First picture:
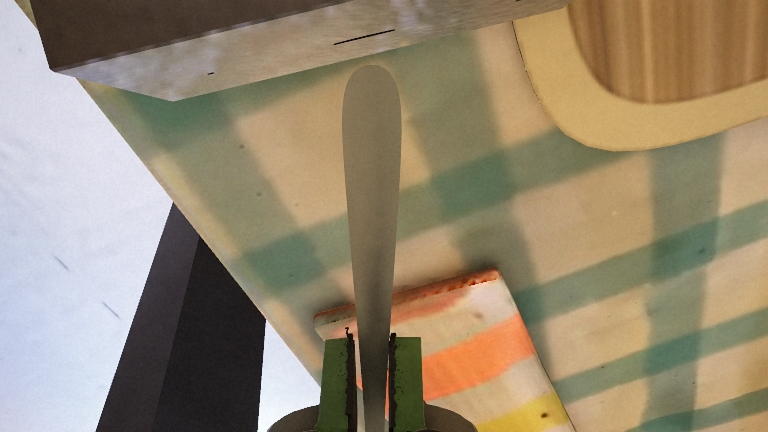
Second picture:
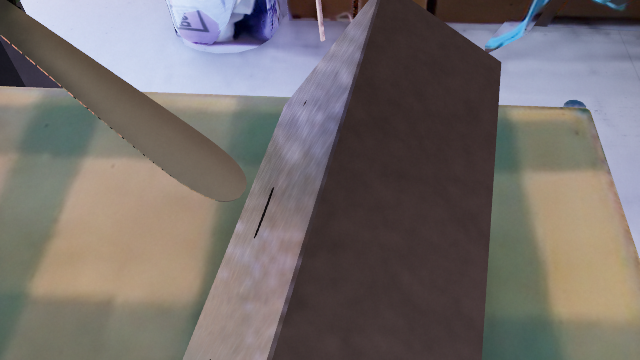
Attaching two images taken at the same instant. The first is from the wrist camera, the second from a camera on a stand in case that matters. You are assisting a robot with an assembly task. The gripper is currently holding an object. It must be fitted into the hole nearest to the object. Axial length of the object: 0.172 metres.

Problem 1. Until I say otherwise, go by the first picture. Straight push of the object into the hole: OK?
Not yet. Tilt the object's tail end 13 degrees to the right and 6 degrees toward the viewer, pivoting on its leading end. Shift the object 2.6 mm away from the viewer. Then slide it straight in.
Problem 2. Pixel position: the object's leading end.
x=371, y=64
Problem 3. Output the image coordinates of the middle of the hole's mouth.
x=364, y=36
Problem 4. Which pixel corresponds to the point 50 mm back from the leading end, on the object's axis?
x=373, y=254
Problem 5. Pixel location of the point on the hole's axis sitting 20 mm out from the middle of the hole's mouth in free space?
x=381, y=113
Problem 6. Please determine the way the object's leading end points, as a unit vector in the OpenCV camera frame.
[-0.01, -0.98, -0.21]
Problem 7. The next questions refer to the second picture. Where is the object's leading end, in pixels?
x=242, y=193
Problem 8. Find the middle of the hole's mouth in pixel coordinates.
x=264, y=211
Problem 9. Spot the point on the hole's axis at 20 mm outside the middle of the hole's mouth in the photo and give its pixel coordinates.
x=194, y=174
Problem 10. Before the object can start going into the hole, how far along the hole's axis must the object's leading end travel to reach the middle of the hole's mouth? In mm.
7.7 mm
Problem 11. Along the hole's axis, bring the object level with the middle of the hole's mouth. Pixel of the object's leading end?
x=268, y=207
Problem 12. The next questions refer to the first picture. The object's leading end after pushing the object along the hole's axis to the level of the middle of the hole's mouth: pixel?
x=364, y=34
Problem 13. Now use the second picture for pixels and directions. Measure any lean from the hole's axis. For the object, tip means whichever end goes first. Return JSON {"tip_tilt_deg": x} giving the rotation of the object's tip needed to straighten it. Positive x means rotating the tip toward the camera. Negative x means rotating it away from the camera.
{"tip_tilt_deg": -12}
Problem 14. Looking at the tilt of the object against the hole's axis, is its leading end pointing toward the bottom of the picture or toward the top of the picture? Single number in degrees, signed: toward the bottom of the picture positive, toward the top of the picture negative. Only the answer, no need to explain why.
7
